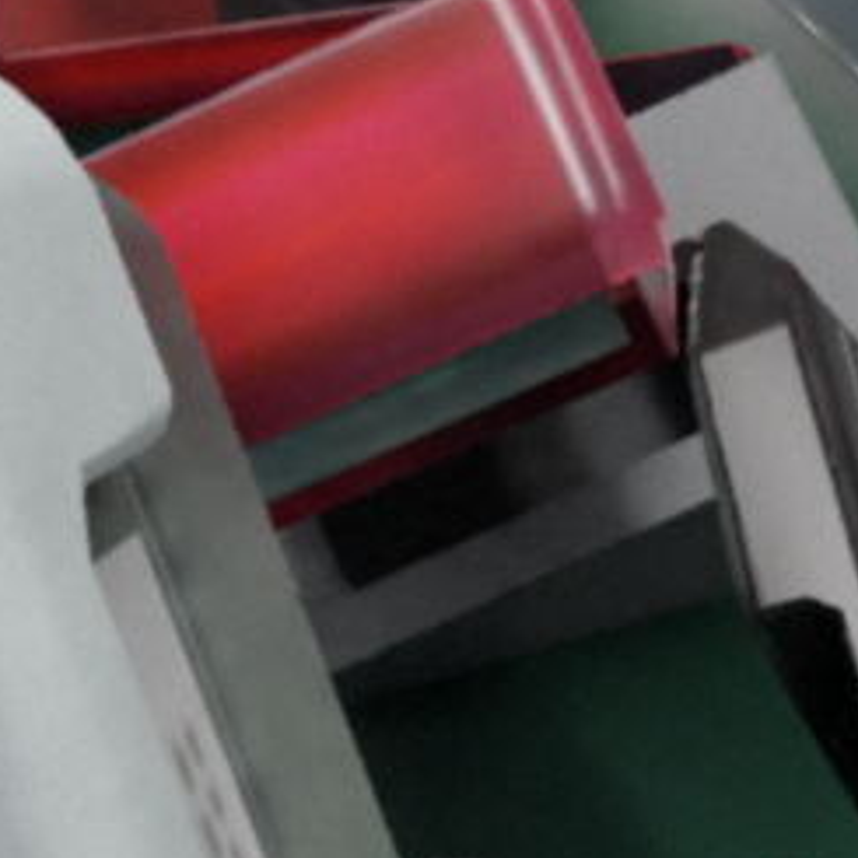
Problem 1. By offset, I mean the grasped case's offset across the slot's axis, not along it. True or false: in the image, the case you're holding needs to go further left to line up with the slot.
False

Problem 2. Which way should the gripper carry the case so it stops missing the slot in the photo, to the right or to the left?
It should carry it to the right.

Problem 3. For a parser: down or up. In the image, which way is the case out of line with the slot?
up

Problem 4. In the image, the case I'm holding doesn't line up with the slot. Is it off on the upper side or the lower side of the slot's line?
upper

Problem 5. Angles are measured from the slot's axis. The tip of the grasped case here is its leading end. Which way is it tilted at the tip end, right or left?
right

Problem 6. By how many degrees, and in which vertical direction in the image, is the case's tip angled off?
2° up

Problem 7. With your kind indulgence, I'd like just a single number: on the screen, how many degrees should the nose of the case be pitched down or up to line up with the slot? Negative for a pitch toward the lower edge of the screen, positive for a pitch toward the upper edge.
-2°

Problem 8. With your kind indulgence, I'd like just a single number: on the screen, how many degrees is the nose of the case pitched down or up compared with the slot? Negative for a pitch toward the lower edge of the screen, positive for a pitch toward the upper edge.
+2°
